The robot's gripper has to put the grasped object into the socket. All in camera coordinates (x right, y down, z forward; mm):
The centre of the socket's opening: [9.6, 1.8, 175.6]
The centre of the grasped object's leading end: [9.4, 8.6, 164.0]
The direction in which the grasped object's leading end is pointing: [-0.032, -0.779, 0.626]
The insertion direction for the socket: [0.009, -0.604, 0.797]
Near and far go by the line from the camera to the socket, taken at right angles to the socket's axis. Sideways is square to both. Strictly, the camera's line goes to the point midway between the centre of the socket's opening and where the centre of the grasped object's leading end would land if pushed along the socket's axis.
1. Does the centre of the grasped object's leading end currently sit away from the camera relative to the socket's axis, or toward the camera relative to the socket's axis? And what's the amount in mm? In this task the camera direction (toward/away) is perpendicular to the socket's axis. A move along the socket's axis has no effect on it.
toward, 1.6 mm

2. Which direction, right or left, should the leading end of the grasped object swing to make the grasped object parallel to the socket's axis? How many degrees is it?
right, 1.2°

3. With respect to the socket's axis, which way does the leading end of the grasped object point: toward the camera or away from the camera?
toward
